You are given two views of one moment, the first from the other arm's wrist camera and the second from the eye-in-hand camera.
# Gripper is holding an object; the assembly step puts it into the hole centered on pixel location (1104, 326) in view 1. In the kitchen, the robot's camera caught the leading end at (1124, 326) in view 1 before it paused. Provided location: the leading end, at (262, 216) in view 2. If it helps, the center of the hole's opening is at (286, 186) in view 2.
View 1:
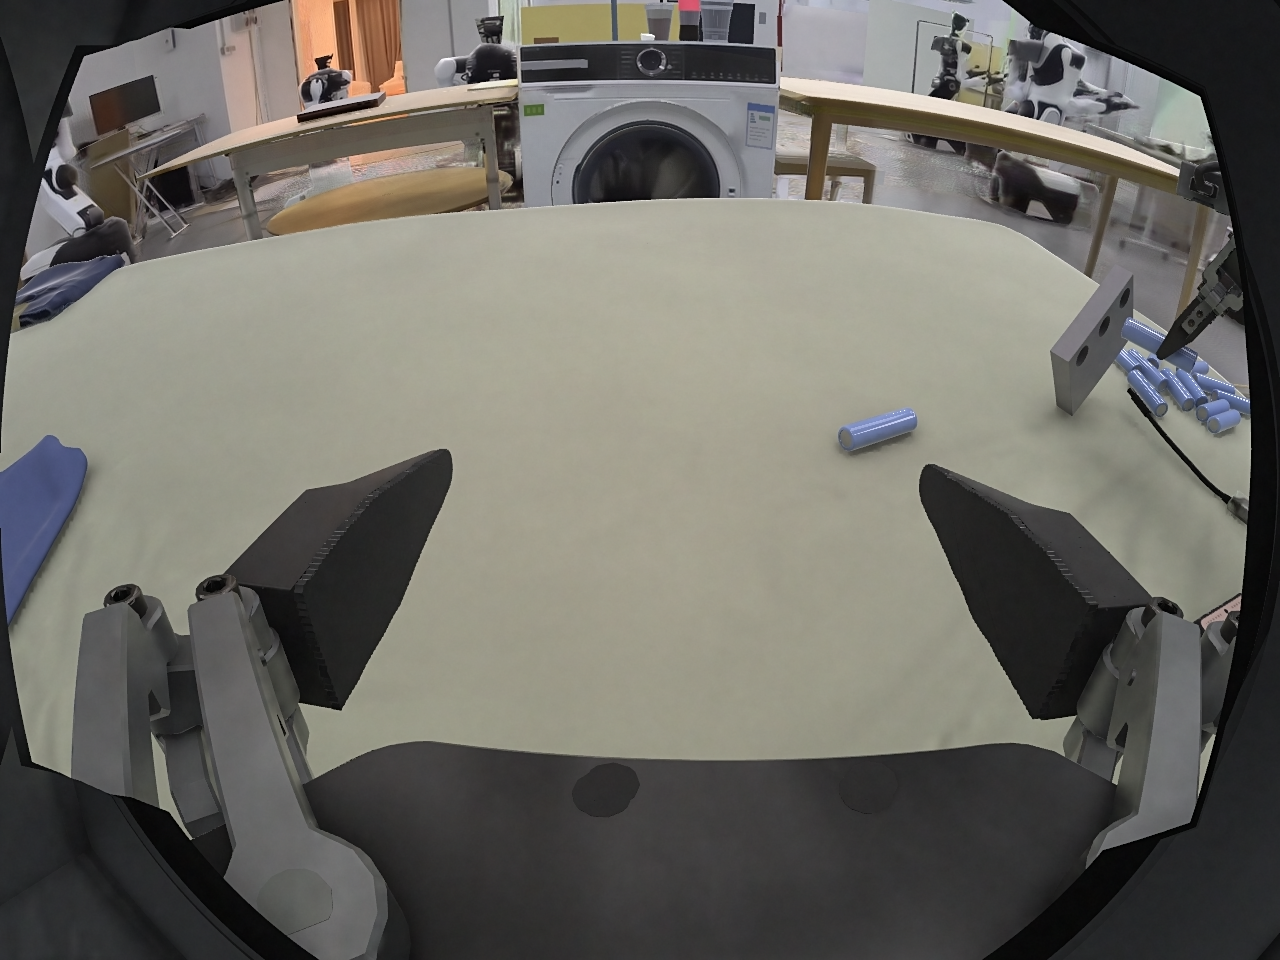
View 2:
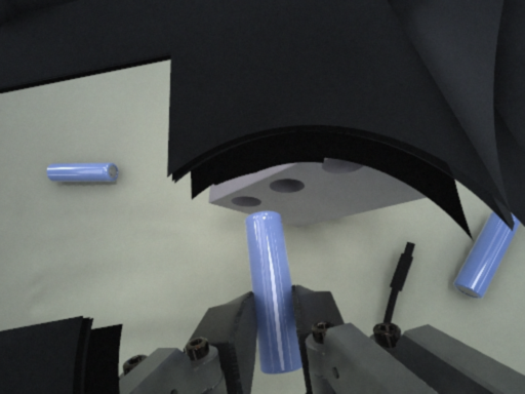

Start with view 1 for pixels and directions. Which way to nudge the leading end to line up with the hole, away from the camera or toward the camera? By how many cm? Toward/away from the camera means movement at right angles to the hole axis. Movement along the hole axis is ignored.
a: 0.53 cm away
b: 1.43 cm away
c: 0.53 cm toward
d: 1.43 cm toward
b

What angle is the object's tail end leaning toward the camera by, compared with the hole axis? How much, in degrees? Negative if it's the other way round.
-8

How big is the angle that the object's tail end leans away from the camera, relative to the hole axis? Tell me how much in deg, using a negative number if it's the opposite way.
8

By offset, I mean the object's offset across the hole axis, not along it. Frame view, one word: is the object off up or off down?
up

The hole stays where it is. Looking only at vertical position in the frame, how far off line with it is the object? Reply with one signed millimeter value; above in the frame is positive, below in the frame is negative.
+8.5 mm

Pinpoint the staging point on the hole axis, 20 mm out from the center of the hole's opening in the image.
(1123, 337)

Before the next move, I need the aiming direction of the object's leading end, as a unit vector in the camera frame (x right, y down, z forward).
[-0.58, -0.50, 0.64]

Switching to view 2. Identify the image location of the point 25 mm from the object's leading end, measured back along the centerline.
(269, 268)

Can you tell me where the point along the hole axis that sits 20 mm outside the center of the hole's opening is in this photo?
(286, 221)

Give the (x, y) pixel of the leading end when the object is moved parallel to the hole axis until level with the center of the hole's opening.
(263, 177)

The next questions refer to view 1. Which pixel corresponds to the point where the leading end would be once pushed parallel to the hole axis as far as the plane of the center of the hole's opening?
(1103, 314)

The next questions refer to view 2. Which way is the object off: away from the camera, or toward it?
toward
